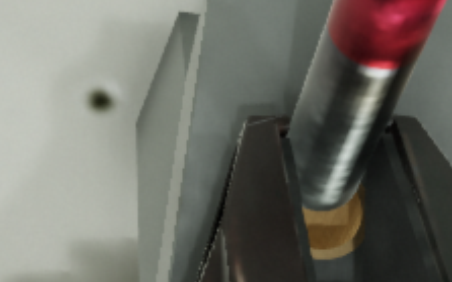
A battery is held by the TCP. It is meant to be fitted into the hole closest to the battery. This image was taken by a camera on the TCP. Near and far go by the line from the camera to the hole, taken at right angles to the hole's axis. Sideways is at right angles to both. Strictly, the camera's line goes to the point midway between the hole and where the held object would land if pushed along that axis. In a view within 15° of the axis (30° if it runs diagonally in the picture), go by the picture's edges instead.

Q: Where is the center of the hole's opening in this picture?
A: (317, 207)
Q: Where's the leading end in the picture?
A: (315, 178)
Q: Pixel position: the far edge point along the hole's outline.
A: (334, 171)
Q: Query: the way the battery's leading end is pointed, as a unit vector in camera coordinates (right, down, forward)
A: [-0.15, 0.57, 0.81]
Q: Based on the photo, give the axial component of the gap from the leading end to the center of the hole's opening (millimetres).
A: 3.4
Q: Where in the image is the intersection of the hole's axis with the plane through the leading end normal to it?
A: (323, 195)
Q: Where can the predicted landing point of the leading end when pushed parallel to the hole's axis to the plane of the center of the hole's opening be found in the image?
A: (309, 190)
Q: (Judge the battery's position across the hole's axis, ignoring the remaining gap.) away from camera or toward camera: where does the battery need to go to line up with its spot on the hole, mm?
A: toward camera, 1.6 mm
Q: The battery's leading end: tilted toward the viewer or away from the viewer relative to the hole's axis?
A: Toward
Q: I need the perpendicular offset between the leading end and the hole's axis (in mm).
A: 2.4
